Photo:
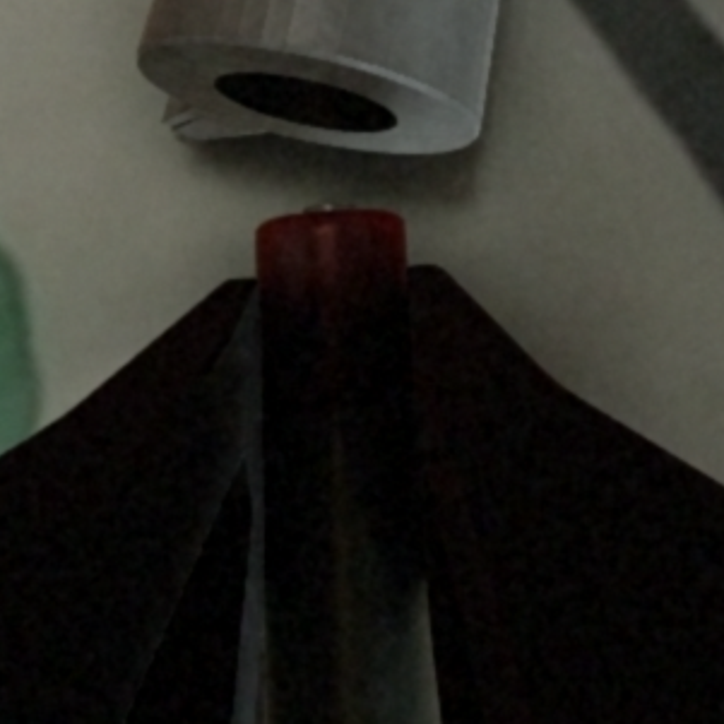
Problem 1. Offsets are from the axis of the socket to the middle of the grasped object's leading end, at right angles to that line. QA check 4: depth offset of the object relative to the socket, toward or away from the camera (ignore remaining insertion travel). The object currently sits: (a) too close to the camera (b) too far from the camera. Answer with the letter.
b

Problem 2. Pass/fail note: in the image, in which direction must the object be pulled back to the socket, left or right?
Left

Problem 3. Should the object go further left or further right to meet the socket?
left

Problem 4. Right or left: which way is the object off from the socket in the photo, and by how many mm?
Right, 4.2 mm

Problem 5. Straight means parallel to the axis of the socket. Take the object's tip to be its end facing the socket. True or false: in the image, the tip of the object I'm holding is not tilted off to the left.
False
